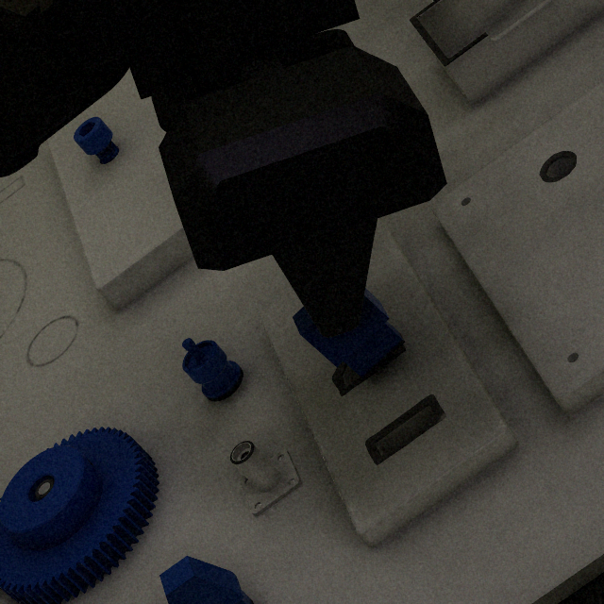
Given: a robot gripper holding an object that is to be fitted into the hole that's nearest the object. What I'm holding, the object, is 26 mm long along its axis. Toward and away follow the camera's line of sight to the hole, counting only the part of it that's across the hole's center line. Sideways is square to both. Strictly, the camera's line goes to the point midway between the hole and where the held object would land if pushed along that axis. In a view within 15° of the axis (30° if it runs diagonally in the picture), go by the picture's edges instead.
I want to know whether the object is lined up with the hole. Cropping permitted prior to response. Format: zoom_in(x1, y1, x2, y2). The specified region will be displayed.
zoom_in(330, 290, 480, 440)
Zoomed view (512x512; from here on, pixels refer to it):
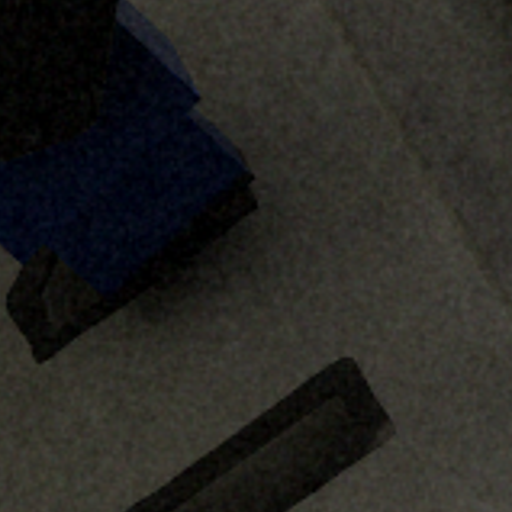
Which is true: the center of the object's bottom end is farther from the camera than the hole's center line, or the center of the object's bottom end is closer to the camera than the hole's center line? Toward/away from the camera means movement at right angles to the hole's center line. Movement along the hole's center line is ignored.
closer
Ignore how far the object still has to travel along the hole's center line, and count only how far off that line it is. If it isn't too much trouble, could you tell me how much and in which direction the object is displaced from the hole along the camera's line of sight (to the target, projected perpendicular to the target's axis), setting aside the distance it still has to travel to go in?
7 mm toward the camera
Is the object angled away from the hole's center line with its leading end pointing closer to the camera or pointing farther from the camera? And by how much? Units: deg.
8.5° closer
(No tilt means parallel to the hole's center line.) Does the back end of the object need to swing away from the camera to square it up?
No
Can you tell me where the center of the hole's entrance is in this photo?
(123,239)
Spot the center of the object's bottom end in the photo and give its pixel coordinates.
(174,222)
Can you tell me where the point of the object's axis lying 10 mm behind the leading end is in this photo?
(99,153)
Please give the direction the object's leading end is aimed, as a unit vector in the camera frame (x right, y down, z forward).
[0.67, 0.60, 0.43]
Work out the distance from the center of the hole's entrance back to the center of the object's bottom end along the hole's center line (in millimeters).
3
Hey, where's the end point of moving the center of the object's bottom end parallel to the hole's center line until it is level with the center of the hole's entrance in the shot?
(193,244)
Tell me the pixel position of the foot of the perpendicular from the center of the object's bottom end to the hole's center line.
(105,218)
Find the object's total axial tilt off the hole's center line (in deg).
10.9
